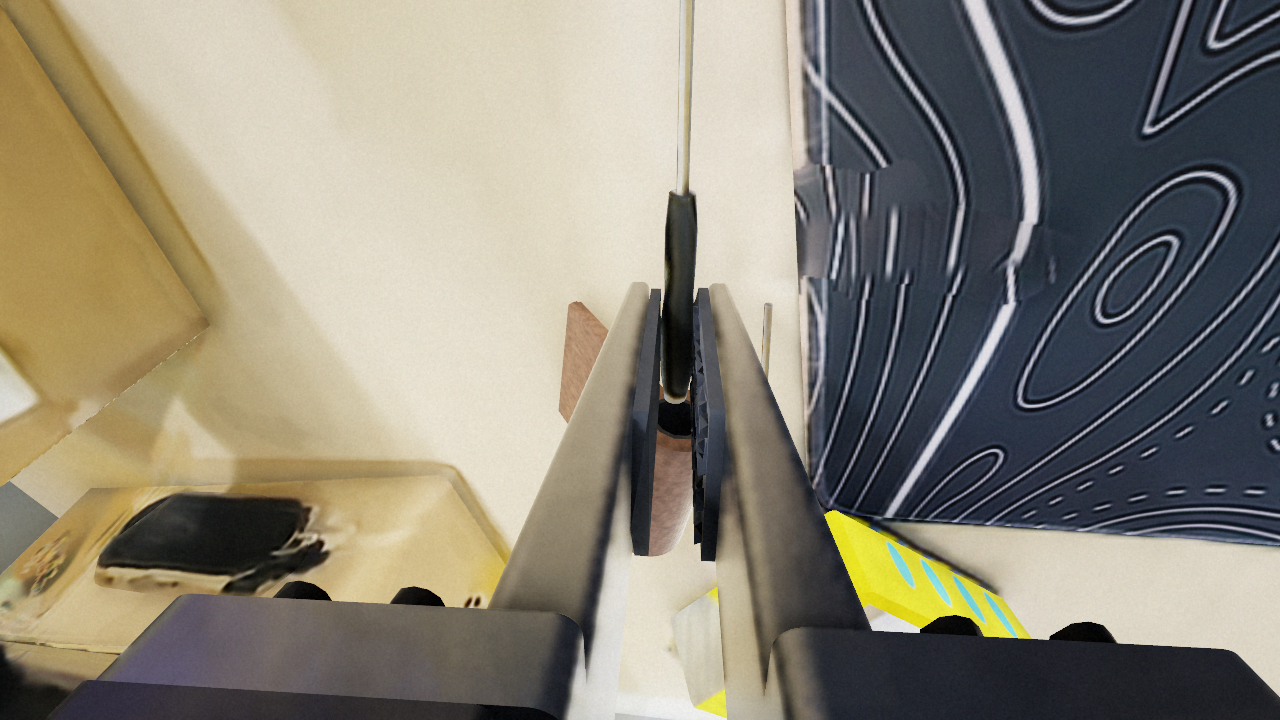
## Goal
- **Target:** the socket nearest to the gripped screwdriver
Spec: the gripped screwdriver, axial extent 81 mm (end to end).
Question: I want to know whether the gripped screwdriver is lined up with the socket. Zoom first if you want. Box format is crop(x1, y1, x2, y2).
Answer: crop(580, 250, 790, 460)
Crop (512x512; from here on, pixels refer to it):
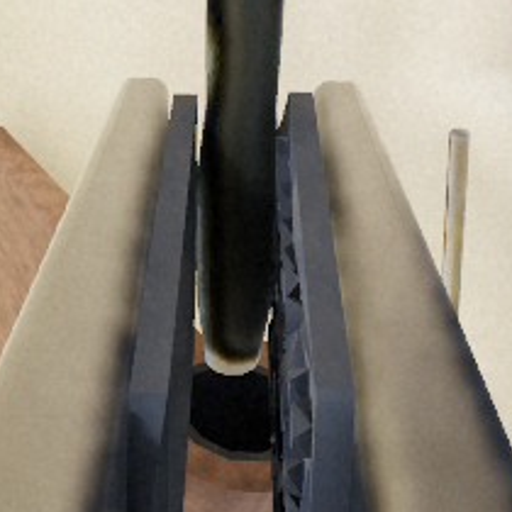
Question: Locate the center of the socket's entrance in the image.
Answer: (239, 407)
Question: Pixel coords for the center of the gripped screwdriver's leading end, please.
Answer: (231, 357)
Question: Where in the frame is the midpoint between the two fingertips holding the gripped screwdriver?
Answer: (237, 224)
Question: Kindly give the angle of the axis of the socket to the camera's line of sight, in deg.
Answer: 45
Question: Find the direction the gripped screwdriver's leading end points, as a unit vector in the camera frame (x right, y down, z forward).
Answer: [0.01, 0.79, 0.61]
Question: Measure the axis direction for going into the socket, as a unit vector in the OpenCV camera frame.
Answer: [-0.16, 0.75, 0.65]
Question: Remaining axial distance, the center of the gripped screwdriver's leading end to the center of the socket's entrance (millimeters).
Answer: 6.1 mm
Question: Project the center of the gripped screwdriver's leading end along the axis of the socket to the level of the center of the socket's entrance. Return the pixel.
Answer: (219, 402)
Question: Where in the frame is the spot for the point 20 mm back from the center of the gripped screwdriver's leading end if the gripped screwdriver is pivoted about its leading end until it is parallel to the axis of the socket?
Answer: (280, 186)
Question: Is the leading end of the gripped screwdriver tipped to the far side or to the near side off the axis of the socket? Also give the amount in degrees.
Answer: 1° to the near side
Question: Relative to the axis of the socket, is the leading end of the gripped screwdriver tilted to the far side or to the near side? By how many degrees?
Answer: 1° to the near side
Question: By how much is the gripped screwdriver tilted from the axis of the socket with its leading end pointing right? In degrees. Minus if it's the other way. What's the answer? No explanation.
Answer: 10
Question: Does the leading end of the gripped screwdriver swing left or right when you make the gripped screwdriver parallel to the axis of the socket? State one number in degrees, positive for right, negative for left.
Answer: -10
